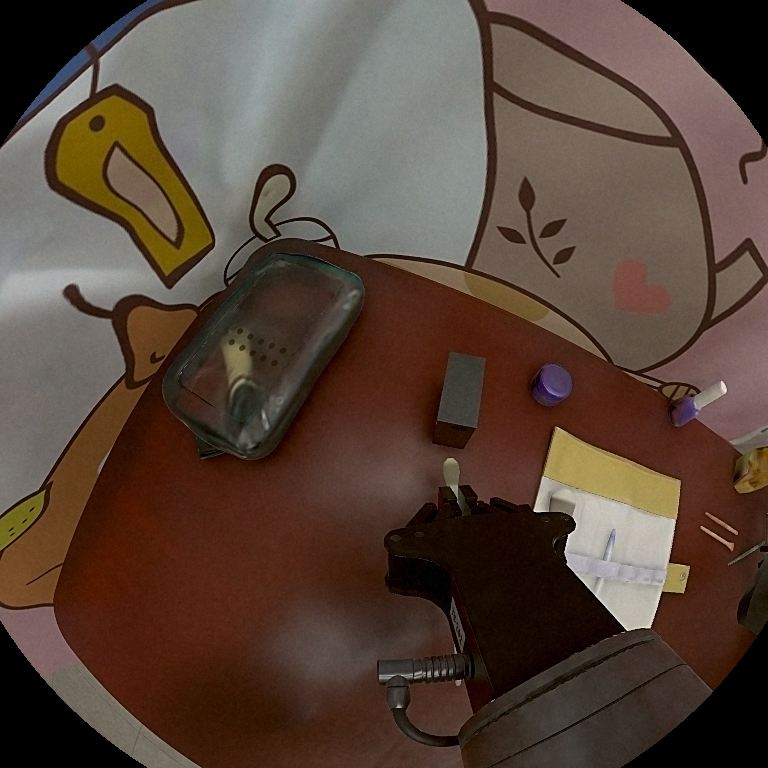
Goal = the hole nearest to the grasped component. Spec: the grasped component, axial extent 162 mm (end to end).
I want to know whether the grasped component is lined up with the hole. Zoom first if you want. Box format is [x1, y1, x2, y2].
[410, 410, 510, 510]
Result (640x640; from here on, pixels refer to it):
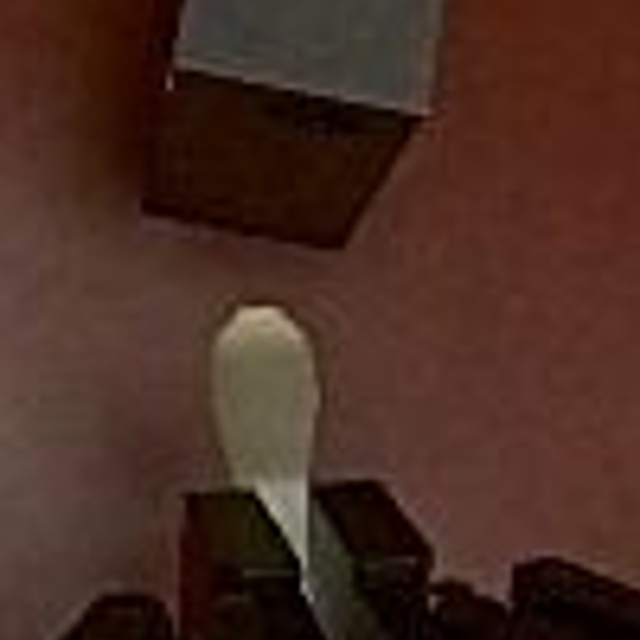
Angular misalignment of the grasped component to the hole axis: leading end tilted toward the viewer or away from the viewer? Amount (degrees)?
Toward, 4 degrees
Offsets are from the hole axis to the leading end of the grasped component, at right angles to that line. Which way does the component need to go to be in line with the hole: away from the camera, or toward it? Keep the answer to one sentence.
It needs to go toward the camera.
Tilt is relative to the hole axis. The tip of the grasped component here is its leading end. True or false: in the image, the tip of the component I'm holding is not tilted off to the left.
False
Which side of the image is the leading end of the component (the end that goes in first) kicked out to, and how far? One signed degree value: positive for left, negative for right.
16°
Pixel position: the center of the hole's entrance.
(310, 116)
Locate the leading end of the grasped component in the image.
(257, 311)
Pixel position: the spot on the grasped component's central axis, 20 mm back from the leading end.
(272, 505)
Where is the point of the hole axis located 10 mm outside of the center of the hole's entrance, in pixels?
(293, 208)
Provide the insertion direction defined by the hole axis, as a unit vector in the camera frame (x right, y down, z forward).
[0.25, -0.88, 0.40]
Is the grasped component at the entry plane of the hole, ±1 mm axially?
No
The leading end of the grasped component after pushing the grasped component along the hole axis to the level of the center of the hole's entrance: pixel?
(292, 125)
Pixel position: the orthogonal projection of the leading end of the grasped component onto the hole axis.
(275, 305)
